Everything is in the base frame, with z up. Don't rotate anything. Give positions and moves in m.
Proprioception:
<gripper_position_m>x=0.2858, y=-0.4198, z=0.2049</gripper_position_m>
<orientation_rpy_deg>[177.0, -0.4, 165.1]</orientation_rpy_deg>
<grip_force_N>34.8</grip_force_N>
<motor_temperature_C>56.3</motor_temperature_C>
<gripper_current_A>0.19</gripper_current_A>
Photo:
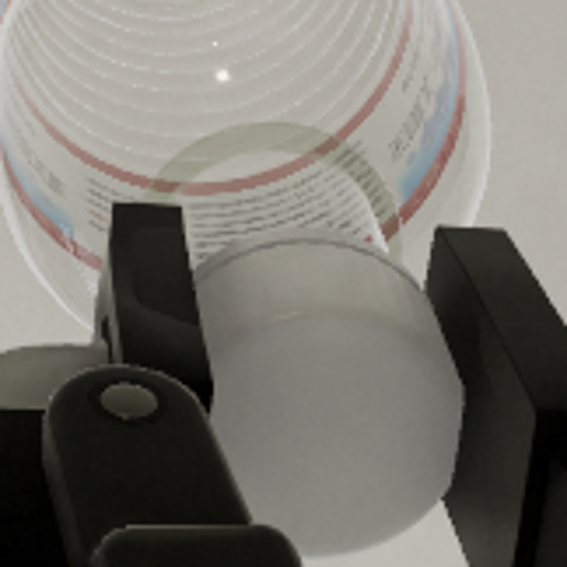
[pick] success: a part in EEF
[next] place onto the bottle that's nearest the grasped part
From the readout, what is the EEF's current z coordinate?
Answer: 0.2049

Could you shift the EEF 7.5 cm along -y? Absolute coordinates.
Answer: x=0.2858, y=-0.4948, z=0.2049

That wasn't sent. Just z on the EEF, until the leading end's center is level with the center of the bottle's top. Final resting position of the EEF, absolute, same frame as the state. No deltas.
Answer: x=0.2858, y=-0.4198, z=0.1862
